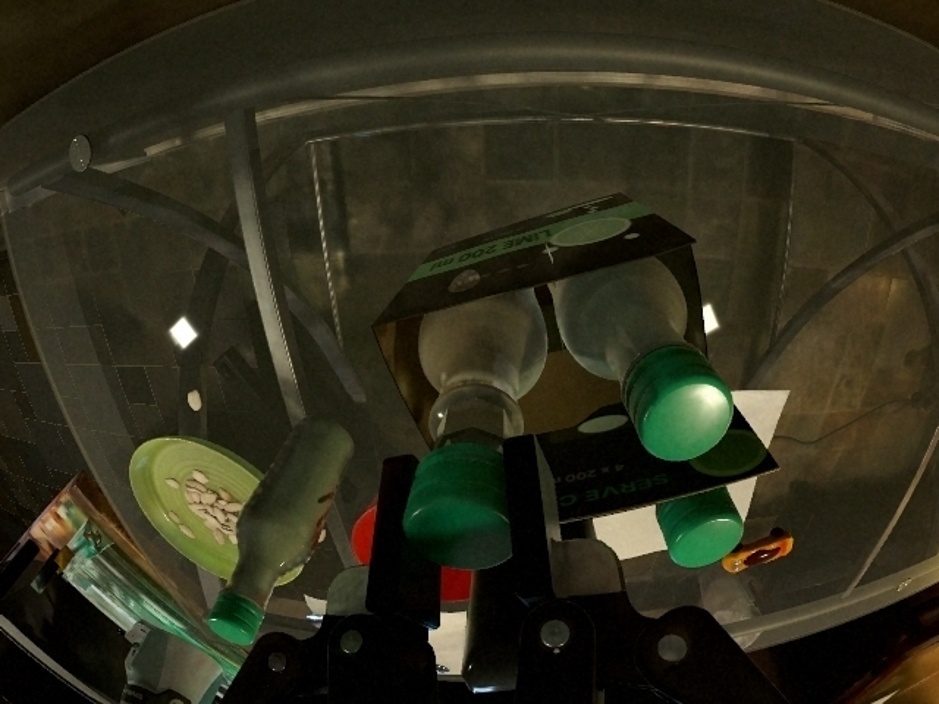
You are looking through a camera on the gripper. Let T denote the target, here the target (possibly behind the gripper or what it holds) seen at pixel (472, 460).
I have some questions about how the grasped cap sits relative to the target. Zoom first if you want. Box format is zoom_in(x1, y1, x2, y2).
zoom_in(390, 390, 560, 560)
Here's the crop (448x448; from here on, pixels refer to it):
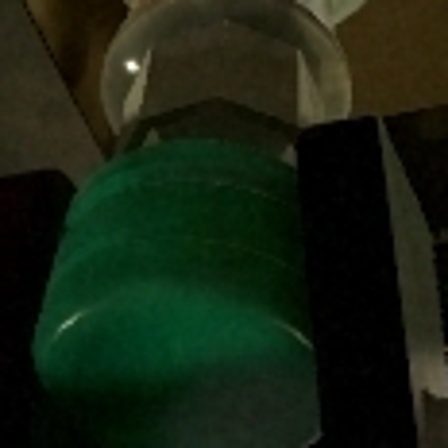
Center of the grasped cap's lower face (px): (207, 247)
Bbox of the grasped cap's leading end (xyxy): [64, 137, 351, 340]
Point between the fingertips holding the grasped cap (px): (208, 201)
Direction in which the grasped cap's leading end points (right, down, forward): [0.09, -0.47, 0.88]
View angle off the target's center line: 39.4°
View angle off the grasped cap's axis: 45.0°
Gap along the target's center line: 8 mm
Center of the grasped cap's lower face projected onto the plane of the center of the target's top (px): (213, 186)
